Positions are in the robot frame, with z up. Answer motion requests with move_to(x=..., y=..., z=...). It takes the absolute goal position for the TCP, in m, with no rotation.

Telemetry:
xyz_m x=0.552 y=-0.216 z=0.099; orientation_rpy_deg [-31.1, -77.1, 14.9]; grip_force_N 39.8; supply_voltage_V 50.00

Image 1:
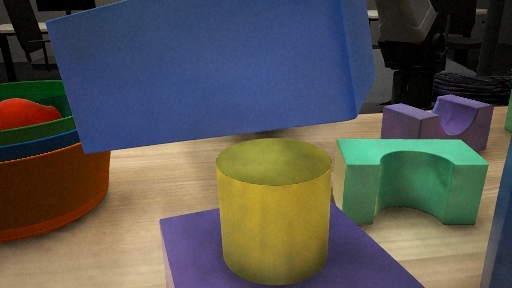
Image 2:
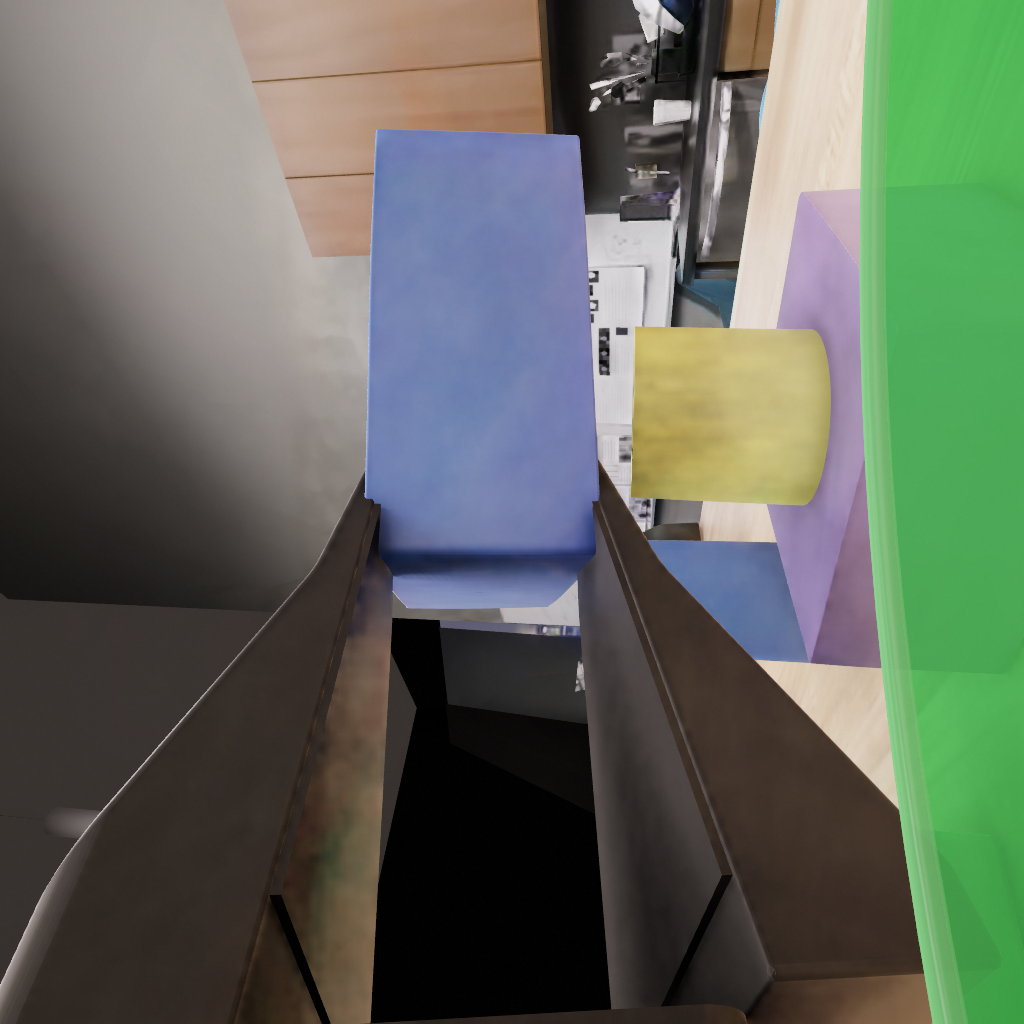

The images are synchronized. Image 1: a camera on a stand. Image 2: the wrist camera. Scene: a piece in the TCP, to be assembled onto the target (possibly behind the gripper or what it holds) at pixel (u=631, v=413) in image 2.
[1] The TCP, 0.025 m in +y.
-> move_to(x=0.552, y=-0.191, z=0.099)
